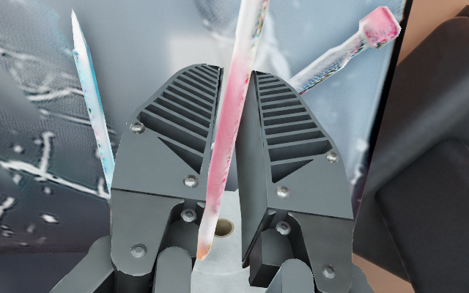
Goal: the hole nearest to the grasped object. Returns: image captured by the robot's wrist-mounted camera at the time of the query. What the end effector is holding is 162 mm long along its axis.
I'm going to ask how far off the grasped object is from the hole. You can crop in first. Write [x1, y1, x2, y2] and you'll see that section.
[140, 173, 260, 293]
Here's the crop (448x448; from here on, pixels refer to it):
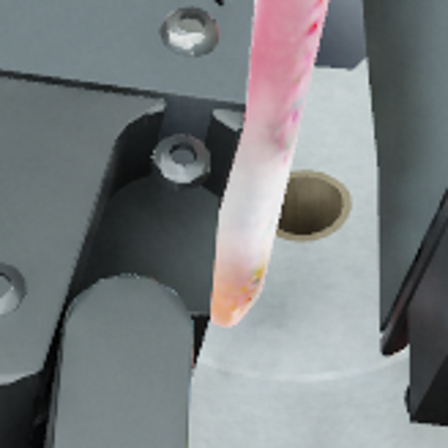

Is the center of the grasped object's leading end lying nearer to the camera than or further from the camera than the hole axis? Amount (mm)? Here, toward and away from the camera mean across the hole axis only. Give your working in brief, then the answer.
Leading end at (223, 314), hole at (304, 204)
Gap along the axis ≈ 4.8 mm
Pushed straight in, it lands at (226, 340)
Its miss has a component of 129.2 px nearer to the camera
Scale that way ≈ 6.45 px/mm
Offset = 129.2 / 6.45 = 20.0 mm
Answer: 20.0 mm nearer

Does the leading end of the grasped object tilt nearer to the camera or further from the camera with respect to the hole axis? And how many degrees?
6 deg nearer
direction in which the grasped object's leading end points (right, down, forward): [-0.19, 0.85, 0.49]
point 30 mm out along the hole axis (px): (298, 28)
